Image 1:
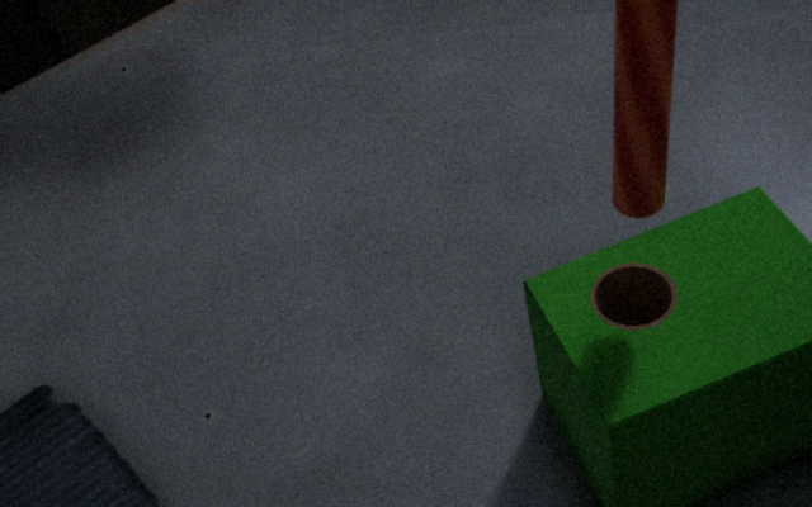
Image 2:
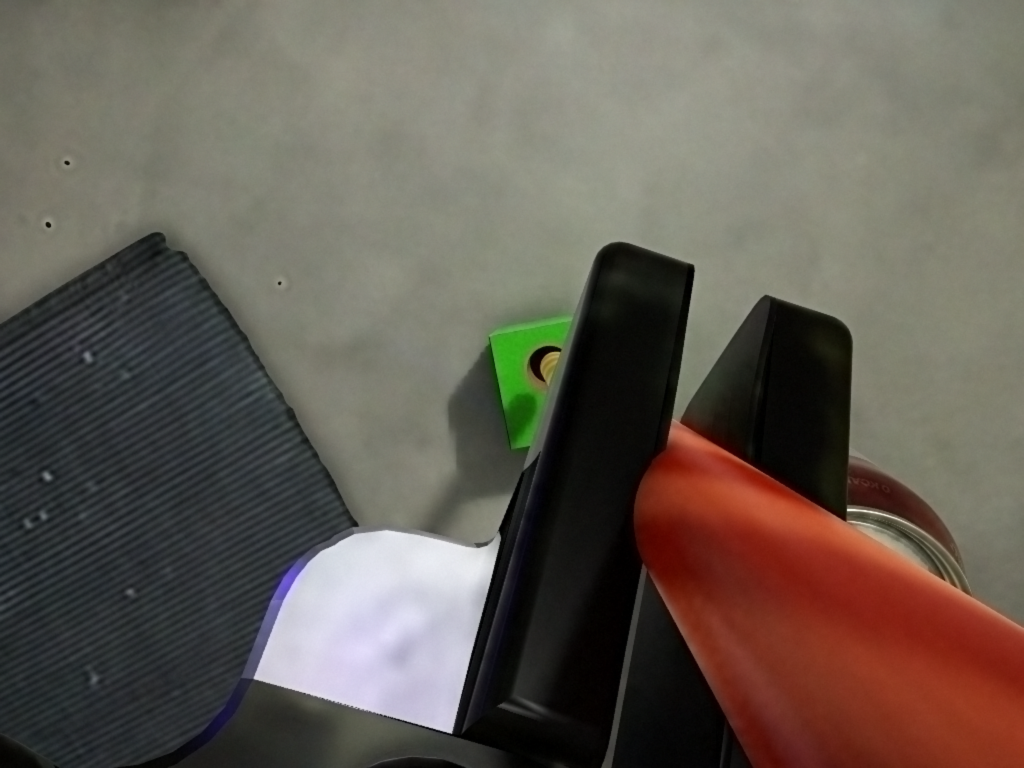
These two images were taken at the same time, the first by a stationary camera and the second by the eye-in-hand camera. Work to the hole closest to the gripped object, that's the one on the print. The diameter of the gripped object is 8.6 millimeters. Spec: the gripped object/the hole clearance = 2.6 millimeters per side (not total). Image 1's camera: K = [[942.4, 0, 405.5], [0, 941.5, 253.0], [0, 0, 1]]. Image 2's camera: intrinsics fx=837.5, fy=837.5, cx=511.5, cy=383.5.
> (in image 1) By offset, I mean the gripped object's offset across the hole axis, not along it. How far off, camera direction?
3.3 mm too far from the camera.

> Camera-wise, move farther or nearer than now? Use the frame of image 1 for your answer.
Nearer

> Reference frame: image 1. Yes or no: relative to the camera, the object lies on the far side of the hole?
Yes

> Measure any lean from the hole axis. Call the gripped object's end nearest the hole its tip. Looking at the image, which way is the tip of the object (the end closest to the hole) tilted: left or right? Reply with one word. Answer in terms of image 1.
left

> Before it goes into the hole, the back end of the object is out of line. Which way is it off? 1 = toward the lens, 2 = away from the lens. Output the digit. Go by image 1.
2

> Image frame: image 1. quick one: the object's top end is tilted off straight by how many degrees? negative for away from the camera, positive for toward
-4.3°

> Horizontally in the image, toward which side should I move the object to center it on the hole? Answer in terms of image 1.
The left.
